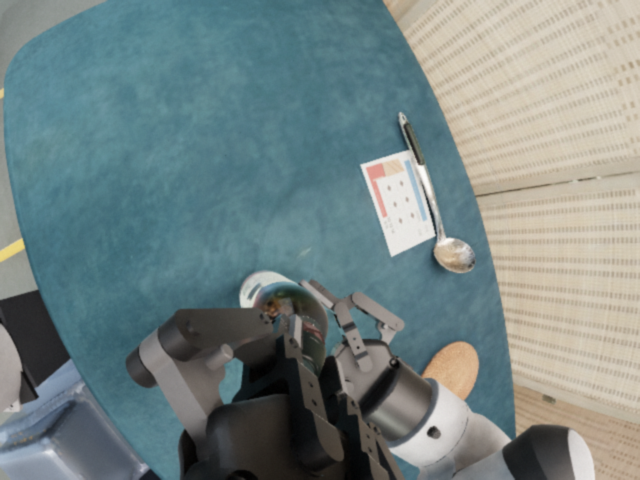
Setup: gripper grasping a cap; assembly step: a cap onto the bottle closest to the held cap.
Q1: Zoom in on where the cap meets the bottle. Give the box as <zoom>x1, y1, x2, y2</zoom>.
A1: <zoom>230, 280, 340, 390</zoom>
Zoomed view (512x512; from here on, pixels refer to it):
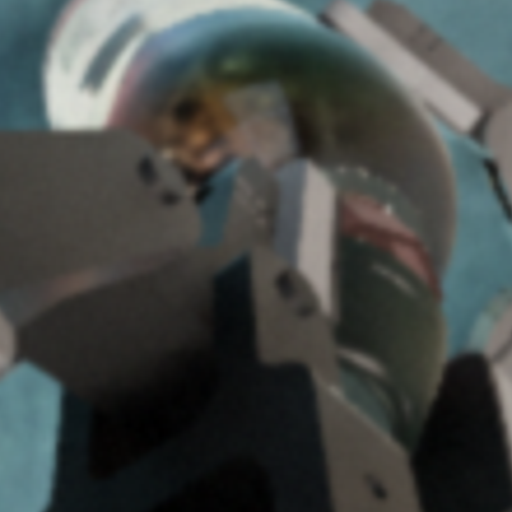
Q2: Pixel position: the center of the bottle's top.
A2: (362, 302)
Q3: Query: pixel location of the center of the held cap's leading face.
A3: (337, 319)
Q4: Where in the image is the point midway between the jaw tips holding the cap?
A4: (347, 338)
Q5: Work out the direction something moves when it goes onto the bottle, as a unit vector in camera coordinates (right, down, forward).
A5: [-0.32, 0.01, 0.95]
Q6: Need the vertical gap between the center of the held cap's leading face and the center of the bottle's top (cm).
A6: 1.68 cm
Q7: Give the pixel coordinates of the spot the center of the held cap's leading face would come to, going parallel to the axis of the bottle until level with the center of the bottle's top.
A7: (306, 279)
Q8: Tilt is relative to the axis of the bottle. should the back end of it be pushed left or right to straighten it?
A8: right
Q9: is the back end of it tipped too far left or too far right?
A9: left
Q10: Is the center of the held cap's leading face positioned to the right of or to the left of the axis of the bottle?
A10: Left
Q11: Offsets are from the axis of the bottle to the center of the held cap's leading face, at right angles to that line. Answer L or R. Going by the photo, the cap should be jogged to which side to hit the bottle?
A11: R
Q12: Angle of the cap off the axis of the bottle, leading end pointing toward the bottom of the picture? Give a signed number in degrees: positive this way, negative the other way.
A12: -20
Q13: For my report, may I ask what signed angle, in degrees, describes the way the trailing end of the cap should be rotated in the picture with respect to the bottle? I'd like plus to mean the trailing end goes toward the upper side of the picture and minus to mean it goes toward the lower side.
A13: +20°
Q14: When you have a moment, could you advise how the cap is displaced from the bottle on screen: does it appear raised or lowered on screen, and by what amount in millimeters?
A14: Raised, 4.4 mm
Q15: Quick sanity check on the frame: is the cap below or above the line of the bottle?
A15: Above
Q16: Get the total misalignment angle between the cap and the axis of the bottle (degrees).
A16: 38°
